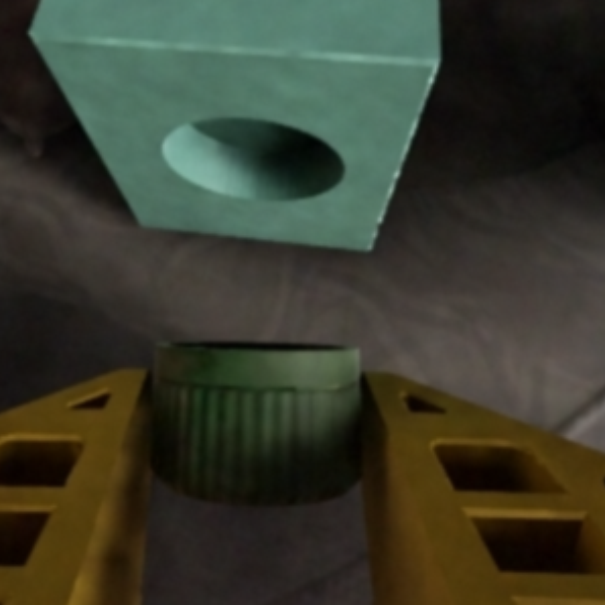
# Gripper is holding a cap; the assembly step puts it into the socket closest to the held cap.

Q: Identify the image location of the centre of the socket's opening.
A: [252, 164]
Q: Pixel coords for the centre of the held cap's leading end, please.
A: [256, 345]
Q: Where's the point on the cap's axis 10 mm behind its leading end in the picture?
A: [255, 422]
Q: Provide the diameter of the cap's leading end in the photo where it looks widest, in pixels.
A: 201
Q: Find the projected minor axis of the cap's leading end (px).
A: 9
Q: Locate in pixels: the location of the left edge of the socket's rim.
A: [163, 152]
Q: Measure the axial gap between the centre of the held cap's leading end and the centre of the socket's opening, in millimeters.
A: 29
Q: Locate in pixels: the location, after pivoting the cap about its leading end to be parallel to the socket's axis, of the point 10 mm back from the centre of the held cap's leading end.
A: [247, 421]
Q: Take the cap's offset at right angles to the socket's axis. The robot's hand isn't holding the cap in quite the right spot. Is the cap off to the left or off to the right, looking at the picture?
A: It's off to the right.
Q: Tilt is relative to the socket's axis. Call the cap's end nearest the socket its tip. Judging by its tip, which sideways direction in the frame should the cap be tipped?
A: Right
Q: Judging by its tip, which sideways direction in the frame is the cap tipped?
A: Left
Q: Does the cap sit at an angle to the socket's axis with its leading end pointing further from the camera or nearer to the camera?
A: Nearer
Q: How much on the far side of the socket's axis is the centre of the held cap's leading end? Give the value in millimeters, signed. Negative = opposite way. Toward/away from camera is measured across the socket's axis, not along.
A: 0
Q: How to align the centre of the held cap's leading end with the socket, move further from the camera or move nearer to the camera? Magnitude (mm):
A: 0 mm
